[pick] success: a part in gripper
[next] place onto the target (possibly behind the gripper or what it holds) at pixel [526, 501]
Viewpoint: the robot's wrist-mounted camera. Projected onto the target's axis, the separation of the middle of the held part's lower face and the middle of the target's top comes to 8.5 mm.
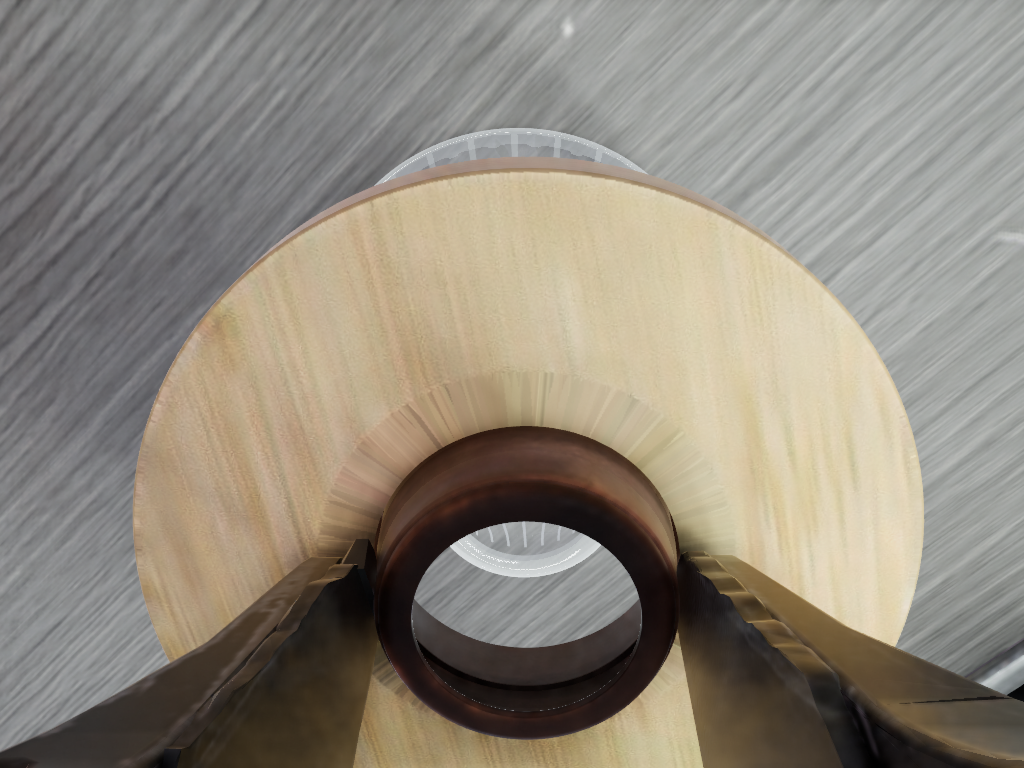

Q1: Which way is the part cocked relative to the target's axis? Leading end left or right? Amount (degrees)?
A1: 1° right
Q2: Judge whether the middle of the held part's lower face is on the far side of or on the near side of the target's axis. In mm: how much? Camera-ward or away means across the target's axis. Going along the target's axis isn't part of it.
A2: 0 mm
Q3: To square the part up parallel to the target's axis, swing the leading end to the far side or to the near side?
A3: near side
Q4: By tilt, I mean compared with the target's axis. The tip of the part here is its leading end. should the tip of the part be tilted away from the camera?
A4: no
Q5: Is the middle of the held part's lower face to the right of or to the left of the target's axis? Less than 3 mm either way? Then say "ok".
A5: ok
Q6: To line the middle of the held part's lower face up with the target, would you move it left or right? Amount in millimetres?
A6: 0 mm
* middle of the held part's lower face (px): (526, 527)
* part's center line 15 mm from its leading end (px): (526, 576)
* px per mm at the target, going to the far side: 4.9
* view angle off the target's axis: 32°
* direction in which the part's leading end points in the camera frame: [0.01, -0.36, 0.93]
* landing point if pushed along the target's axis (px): (524, 499)
